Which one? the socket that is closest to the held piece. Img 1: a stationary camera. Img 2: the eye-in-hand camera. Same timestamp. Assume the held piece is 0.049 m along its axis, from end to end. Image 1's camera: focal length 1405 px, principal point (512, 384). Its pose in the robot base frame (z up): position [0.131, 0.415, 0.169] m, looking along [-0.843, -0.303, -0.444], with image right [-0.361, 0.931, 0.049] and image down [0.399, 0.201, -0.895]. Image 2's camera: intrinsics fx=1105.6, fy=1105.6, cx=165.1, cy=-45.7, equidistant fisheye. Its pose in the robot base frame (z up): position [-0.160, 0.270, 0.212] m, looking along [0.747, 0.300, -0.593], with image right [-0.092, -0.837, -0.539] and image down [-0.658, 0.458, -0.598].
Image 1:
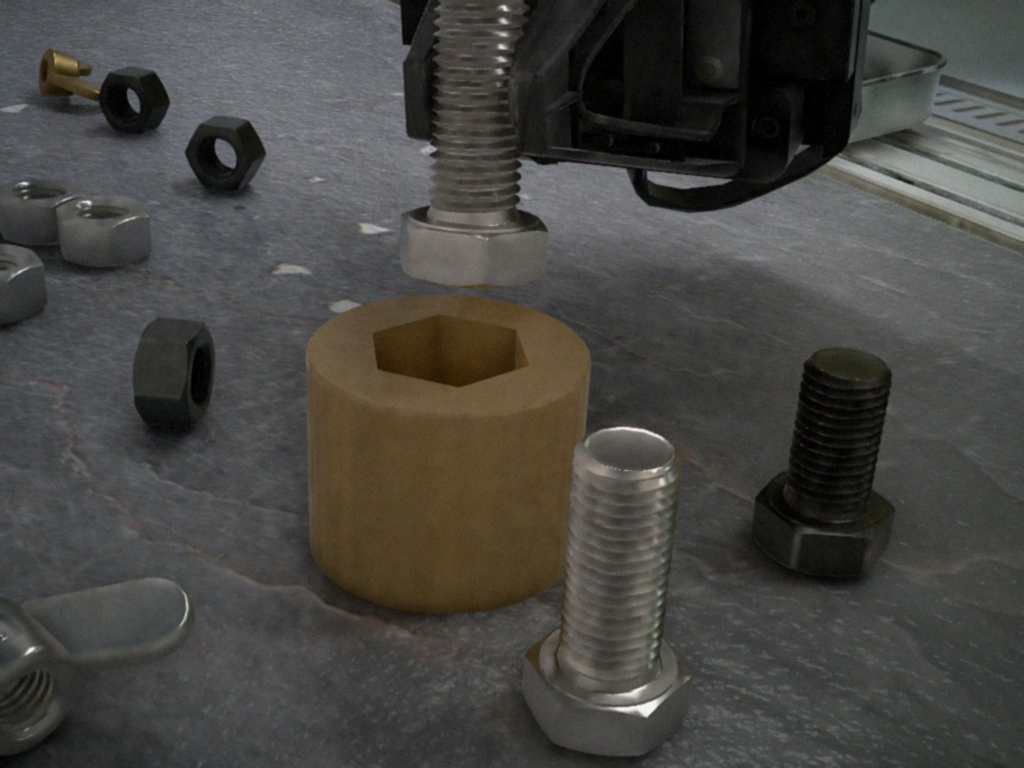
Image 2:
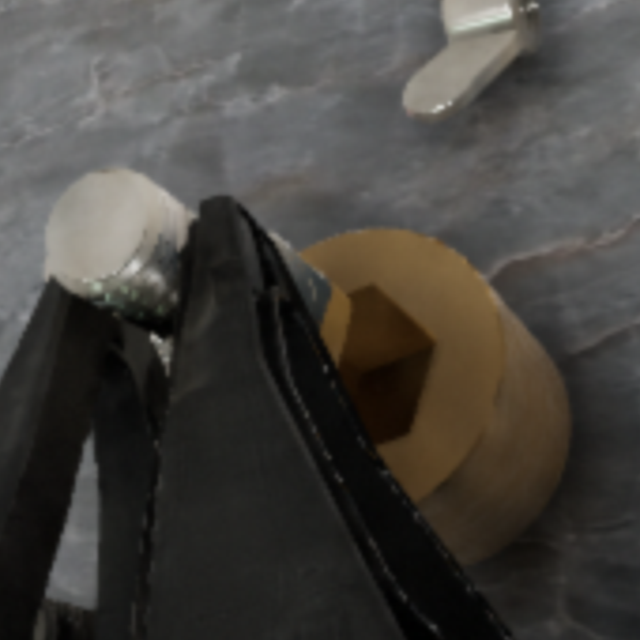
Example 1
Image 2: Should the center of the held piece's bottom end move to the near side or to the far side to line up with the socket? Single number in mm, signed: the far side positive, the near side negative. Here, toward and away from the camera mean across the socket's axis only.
-4.4
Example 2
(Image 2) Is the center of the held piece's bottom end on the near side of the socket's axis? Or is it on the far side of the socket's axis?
far side
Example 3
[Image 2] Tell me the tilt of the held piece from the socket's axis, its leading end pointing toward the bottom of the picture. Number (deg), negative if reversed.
-2
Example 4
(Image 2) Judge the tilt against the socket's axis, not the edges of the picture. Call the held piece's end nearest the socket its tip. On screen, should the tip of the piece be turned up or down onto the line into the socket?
down
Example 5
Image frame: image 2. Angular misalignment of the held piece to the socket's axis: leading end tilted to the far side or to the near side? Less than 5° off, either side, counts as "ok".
far side
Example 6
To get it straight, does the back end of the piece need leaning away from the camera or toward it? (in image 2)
Away from the camera
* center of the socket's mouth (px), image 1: (449, 348)
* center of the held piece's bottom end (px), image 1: (471, 272)
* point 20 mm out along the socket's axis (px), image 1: (452, 246)
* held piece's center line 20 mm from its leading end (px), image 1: (475, 158)
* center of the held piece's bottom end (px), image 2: (270, 336)
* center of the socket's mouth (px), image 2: (347, 373)
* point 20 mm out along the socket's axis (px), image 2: (289, 329)
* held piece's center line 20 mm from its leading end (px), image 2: (210, 299)
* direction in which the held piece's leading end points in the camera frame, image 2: [0.48, 0.53, 0.70]
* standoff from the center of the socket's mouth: 16.6 mm
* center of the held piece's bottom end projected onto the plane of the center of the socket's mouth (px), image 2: (319, 371)
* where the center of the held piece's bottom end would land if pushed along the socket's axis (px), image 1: (468, 358)
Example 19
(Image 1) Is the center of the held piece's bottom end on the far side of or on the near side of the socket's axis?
near side
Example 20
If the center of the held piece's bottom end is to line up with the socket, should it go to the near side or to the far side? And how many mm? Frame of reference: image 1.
far side, 3.6 mm
